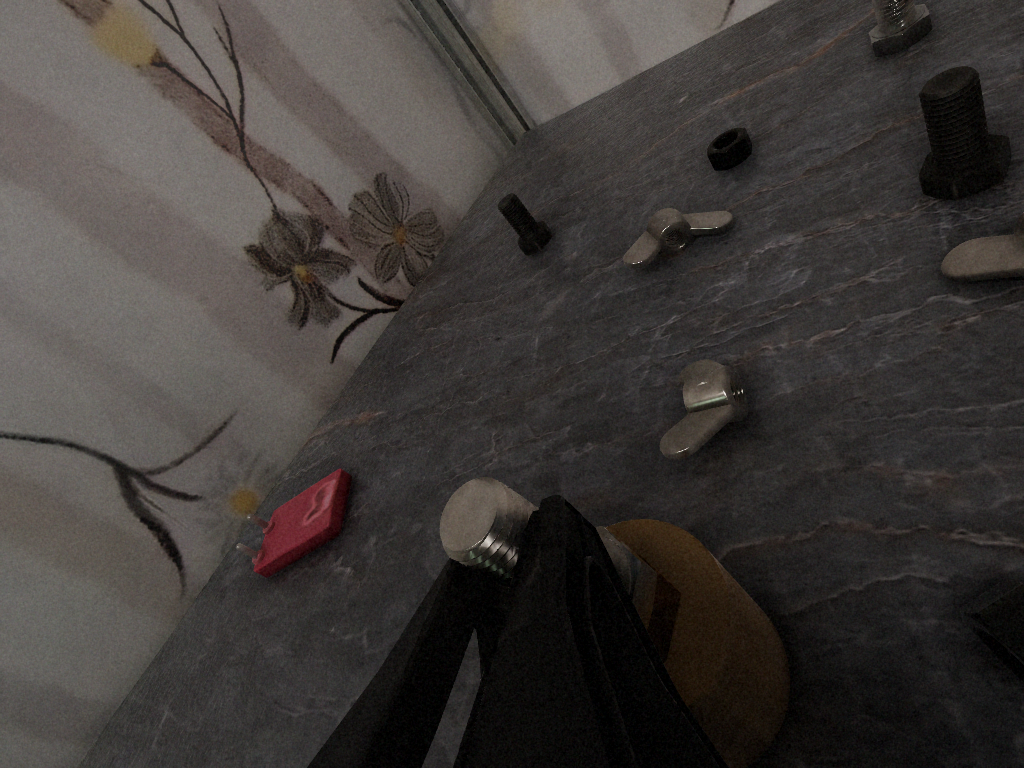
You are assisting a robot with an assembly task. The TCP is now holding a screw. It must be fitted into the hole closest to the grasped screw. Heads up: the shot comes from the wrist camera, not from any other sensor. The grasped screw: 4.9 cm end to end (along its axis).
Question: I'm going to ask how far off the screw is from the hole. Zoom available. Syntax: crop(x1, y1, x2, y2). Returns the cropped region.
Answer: crop(300, 360, 690, 750)
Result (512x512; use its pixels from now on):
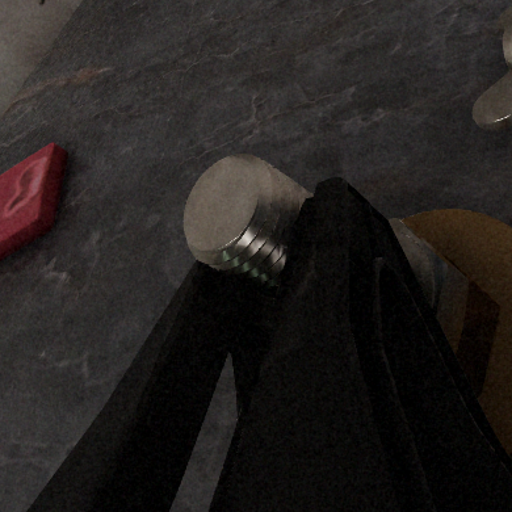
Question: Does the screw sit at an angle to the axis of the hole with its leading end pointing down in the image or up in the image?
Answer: up
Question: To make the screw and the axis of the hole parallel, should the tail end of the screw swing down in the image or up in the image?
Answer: up
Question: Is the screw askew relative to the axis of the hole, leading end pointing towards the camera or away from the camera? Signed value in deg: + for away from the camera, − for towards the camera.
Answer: 4
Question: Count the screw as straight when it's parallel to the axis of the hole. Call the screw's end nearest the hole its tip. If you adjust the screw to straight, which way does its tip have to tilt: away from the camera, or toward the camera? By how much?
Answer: Toward the camera, 4 degrees
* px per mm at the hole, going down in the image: 5.5
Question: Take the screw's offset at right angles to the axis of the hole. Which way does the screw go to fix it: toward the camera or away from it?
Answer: Away from the camera, 2 mm.
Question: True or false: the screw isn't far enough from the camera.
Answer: True
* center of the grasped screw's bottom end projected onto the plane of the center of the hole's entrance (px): (435, 338)
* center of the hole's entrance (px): (424, 333)
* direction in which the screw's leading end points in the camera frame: [0.60, 0.53, 0.60]
